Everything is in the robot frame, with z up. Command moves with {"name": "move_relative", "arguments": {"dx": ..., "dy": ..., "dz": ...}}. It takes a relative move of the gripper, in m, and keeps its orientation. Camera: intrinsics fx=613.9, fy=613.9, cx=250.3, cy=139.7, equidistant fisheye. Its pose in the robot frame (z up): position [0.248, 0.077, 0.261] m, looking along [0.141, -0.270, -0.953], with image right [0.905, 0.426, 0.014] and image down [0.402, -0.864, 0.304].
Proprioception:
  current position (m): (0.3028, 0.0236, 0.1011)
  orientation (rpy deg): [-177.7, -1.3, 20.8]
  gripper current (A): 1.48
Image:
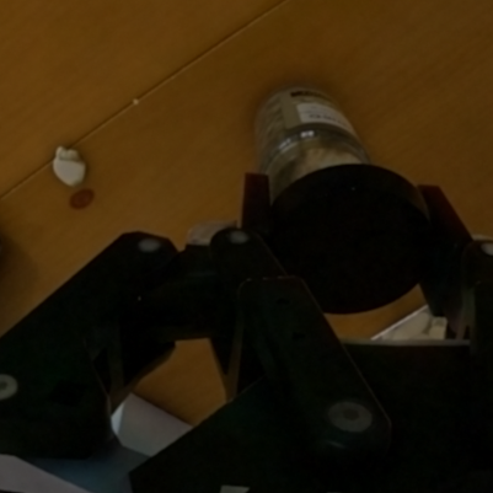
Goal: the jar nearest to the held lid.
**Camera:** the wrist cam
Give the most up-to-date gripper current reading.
1.48 A

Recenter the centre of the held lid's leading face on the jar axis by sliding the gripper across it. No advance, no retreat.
{"name": "move_relative", "arguments": {"dx": -0.0003, "dy": -0.0061, "dz": 0.0000}}
